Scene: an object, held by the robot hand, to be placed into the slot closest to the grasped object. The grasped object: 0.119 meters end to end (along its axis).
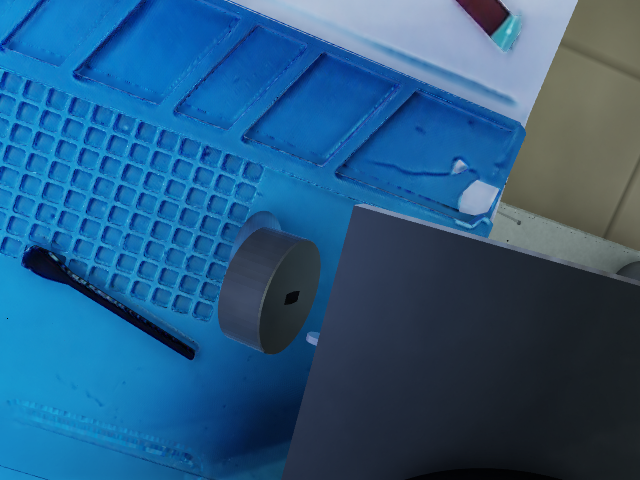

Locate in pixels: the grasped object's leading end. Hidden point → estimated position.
(308,335)
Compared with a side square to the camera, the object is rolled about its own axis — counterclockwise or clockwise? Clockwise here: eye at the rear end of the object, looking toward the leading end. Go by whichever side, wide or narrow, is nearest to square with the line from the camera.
counterclockwise
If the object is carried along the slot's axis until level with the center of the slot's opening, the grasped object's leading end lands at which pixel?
(278,323)
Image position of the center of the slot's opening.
(292,297)
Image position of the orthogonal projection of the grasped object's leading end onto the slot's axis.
(322,309)
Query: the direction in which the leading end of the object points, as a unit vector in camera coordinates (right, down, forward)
[-0.89, -0.28, 0.37]
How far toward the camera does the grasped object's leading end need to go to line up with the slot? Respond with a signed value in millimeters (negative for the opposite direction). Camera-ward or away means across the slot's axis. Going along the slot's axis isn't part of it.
-3
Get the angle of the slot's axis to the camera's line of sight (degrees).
67
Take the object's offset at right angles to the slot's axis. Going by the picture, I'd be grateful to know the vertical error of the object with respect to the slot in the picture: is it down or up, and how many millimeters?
Down, 9 mm
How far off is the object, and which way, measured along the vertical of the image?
9 mm toward the bottom
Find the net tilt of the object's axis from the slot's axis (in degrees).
1
